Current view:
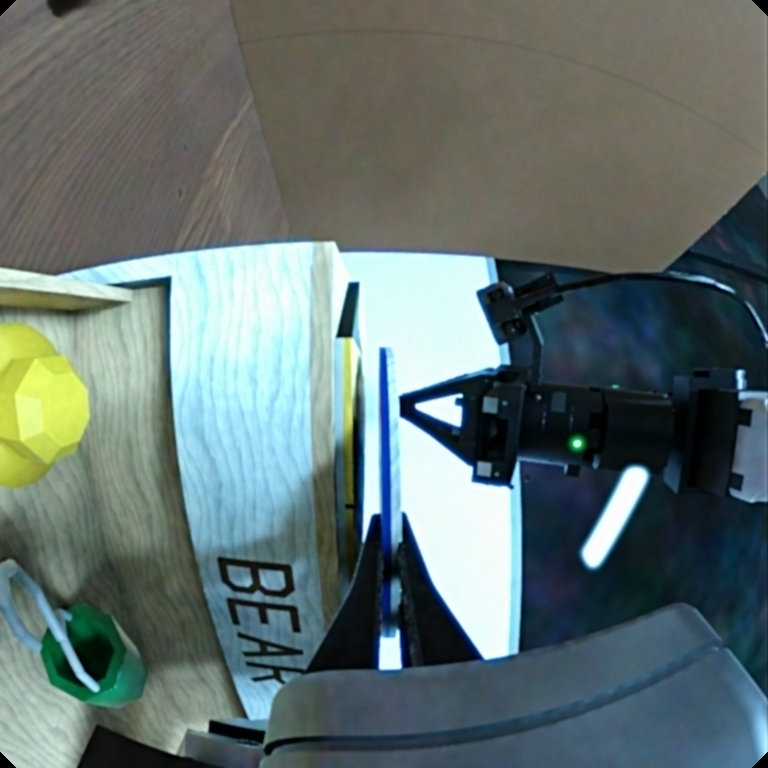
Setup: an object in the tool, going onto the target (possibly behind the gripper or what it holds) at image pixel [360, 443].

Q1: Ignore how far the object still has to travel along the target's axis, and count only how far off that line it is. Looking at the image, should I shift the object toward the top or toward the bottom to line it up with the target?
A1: Shift it toward the top of the image.

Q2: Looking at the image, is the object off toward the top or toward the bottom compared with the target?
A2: It's off toward the bottom of the image.

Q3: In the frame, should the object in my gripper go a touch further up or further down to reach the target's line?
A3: up
